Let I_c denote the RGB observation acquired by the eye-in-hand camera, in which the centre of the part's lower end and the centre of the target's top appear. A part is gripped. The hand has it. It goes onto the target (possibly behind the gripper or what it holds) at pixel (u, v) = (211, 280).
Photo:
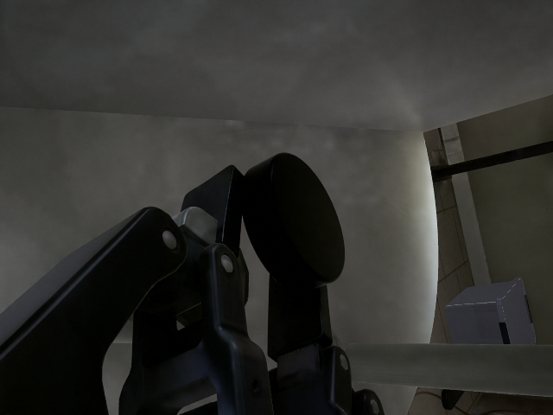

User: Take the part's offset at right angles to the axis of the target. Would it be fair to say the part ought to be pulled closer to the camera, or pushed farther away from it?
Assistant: pulled
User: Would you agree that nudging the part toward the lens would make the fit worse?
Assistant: No
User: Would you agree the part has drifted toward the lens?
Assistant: No
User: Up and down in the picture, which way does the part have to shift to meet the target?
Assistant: Down
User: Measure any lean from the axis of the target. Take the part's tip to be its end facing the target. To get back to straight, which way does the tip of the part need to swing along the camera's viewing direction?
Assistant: Away from the camera
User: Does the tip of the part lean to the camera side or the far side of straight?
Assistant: It leans to the camera side, by 10.6°.
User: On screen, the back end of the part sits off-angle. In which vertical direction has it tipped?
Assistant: Up
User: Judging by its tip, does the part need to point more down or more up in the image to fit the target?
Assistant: up
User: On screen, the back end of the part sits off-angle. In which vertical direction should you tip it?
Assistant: Down
